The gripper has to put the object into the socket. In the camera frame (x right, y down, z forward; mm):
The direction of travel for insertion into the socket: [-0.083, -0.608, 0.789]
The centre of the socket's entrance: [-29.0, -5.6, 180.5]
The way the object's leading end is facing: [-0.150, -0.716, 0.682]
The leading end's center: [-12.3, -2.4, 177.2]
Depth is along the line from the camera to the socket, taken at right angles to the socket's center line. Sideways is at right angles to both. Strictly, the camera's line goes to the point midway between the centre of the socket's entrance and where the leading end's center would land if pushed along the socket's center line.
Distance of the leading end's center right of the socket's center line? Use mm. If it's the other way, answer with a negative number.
16
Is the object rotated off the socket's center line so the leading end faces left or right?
Left
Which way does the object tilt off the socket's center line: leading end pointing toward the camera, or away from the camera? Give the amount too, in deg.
Toward, 8°
